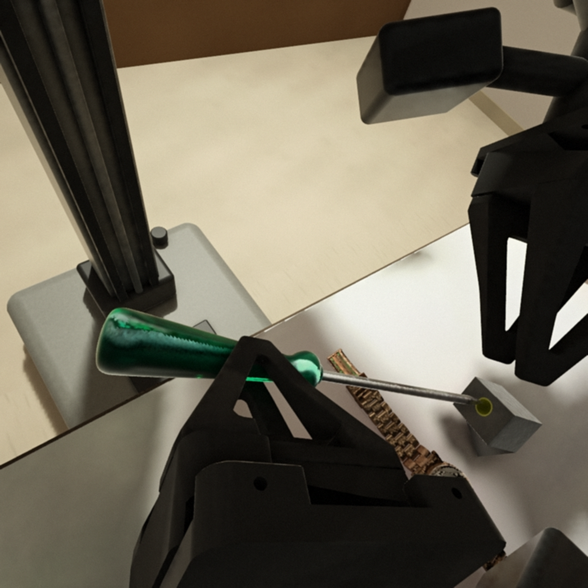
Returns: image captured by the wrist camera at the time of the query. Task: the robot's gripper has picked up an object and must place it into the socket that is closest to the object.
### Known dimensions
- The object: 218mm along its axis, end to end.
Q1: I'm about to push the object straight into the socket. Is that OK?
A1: No. Tilt the object's rear end 6 degrees toward the top of the picture, pivoting on its leading end. Move the object 2.3 mm toward the bottom of the picture. Then guide it straight in.
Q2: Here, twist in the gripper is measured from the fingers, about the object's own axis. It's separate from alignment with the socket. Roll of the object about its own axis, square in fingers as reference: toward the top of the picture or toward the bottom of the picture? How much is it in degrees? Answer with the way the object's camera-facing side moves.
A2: Hard to tell from this view: somewhere between 30 degrees up and 0 degrees. A closer look or another angle would help.
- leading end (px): [482, 402]
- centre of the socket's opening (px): [483, 406]
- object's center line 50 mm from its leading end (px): [422, 392]
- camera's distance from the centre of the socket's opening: 26.3 cm
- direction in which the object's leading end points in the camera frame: [0.89, 0.23, 0.39]
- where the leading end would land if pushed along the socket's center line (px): [484, 403]
